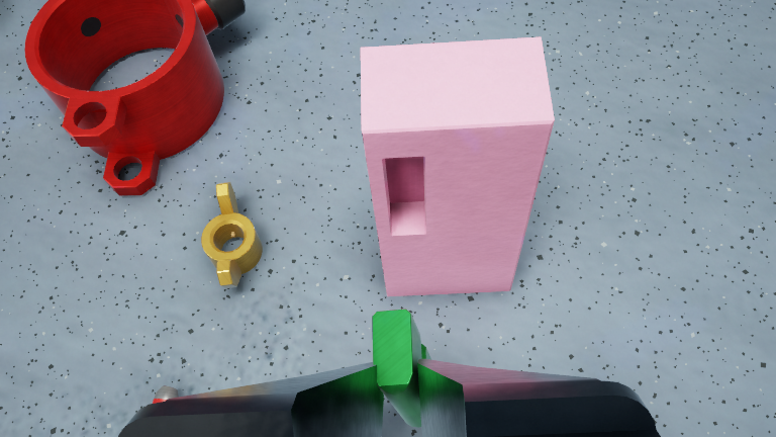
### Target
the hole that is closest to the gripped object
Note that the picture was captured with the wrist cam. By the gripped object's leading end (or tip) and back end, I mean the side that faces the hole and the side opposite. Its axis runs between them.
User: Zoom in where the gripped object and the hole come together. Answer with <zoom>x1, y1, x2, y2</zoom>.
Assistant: <zoom>190, 37, 590, 437</zoom>
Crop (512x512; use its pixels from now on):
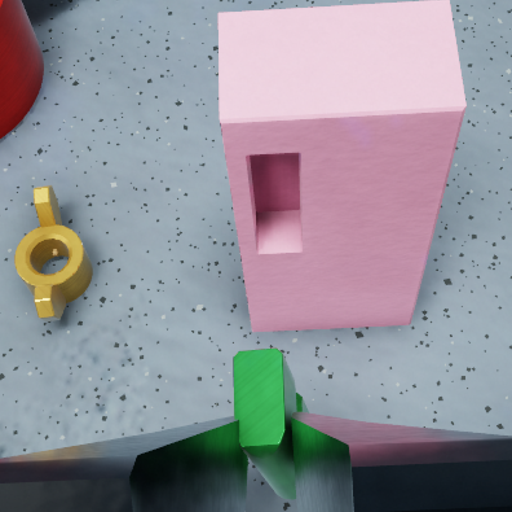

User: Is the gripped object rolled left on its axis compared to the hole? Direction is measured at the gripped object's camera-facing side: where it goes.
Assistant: yes

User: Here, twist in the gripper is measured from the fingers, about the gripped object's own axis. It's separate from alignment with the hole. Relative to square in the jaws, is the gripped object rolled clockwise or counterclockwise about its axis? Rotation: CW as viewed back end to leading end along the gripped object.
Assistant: counterclockwise

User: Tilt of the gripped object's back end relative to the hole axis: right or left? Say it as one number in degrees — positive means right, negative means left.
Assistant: 0

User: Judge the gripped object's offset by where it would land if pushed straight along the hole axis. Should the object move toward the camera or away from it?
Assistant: toward

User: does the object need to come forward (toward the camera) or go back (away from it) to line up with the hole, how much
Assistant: forward, 1 mm

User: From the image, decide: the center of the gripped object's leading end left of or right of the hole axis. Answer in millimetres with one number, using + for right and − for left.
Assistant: -2

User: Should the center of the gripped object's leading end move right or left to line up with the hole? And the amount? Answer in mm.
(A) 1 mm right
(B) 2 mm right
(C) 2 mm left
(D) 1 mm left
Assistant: B

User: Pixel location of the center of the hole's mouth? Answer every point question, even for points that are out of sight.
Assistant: [276, 208]

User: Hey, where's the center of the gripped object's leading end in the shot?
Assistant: [275, 384]

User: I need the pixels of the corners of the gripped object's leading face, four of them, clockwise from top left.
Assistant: [232, 350], [282, 346], [311, 412], [270, 415]

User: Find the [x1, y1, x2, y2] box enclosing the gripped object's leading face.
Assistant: [232, 346, 311, 415]

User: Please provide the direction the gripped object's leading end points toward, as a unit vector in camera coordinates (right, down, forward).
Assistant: [-0.03, -0.89, 0.46]

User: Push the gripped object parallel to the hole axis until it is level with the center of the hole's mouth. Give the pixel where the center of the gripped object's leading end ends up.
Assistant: [268, 210]
